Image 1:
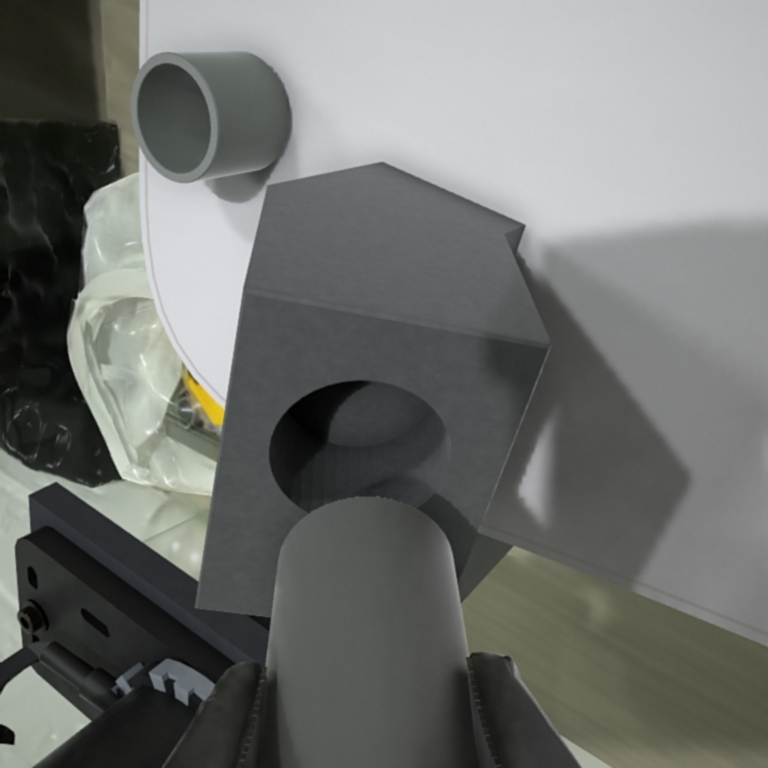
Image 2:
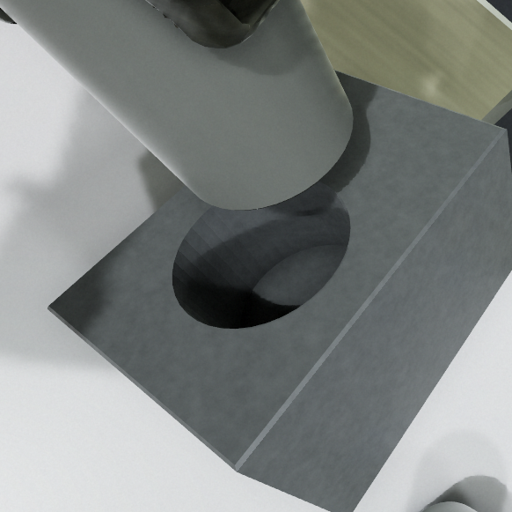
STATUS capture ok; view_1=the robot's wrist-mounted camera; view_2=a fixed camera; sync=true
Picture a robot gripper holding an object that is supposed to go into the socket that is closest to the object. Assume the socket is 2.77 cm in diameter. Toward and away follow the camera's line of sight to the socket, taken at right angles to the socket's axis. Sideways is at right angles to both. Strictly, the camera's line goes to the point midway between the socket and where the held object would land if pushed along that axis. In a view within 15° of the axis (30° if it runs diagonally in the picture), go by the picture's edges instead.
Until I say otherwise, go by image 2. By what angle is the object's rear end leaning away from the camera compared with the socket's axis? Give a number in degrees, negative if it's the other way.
-3
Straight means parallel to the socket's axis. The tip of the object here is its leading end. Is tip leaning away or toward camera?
away
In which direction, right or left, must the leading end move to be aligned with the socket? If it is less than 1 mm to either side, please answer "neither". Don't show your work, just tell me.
Left
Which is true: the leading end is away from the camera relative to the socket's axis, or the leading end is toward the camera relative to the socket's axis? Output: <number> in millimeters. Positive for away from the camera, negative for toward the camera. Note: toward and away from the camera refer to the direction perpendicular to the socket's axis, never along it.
6.8
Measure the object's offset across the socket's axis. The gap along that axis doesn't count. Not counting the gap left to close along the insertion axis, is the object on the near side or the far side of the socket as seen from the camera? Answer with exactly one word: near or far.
far
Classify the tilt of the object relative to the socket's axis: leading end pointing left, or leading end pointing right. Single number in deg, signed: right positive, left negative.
4
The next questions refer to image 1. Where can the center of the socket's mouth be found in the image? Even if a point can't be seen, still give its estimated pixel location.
(360, 457)
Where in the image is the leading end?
(365, 565)
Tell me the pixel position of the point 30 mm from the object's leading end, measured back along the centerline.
(369, 737)
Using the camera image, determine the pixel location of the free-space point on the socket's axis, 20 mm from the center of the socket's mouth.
(362, 550)
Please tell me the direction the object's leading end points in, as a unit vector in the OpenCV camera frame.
[-0.03, -0.47, 0.88]
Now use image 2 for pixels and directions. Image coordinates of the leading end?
(269, 138)
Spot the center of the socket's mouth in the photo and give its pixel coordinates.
(262, 244)
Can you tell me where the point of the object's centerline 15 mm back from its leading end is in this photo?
(213, 60)
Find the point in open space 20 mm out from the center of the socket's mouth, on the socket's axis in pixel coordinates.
(188, 154)
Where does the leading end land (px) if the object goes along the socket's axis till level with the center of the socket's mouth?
(299, 186)
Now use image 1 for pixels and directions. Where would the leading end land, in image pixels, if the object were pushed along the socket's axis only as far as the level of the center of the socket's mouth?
(364, 515)
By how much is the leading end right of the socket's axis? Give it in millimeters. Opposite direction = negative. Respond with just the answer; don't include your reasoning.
0.4
